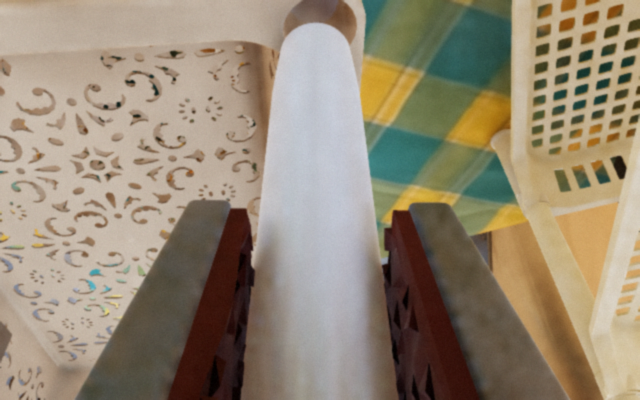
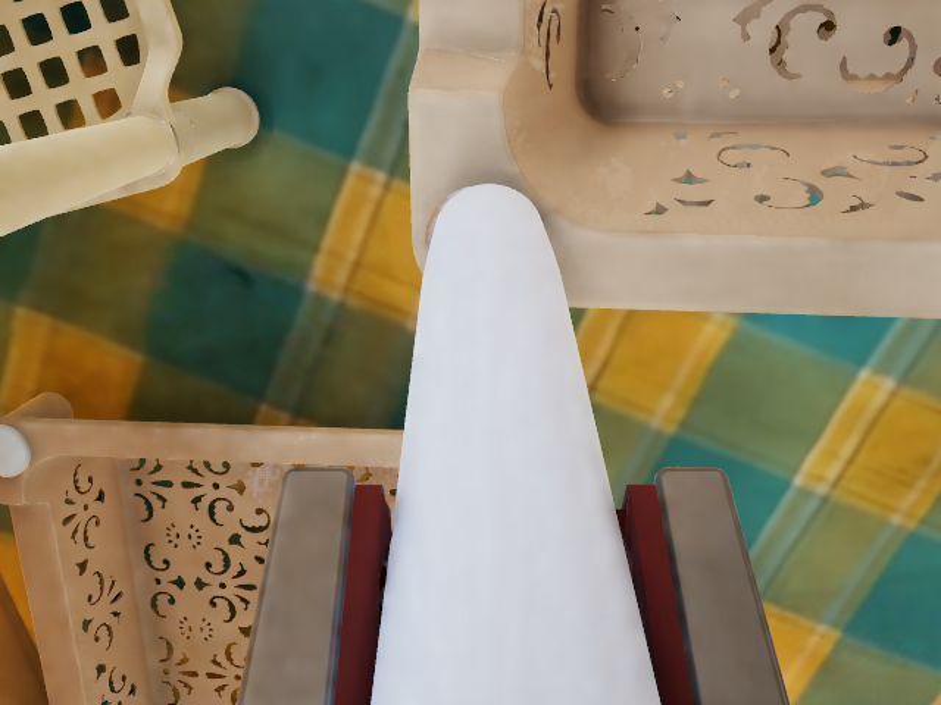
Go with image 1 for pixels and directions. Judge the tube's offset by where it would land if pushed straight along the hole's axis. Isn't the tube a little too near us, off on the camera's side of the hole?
No

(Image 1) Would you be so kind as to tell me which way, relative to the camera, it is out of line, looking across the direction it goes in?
Away from the camera

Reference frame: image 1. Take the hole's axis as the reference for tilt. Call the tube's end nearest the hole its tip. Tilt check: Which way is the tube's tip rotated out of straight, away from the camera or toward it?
The tip is rotated 9° away from the camera.

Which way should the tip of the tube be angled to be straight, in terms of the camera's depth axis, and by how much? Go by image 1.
Toward the camera, 9°

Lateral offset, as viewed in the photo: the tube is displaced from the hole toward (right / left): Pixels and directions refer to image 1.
Left

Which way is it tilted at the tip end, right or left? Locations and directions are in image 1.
right

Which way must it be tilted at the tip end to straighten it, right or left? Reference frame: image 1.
left
